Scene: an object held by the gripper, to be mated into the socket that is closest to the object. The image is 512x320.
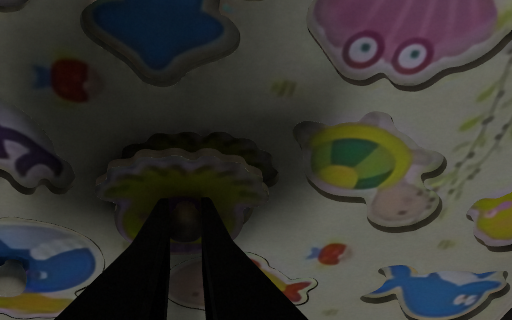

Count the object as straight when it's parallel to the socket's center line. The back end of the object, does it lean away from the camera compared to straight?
Yes

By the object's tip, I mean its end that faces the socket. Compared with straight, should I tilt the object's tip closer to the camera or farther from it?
Farther from the camera.

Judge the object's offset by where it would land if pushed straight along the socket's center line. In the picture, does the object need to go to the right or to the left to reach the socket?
It needs to go to the right.

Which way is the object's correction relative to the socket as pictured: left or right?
Right

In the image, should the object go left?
No
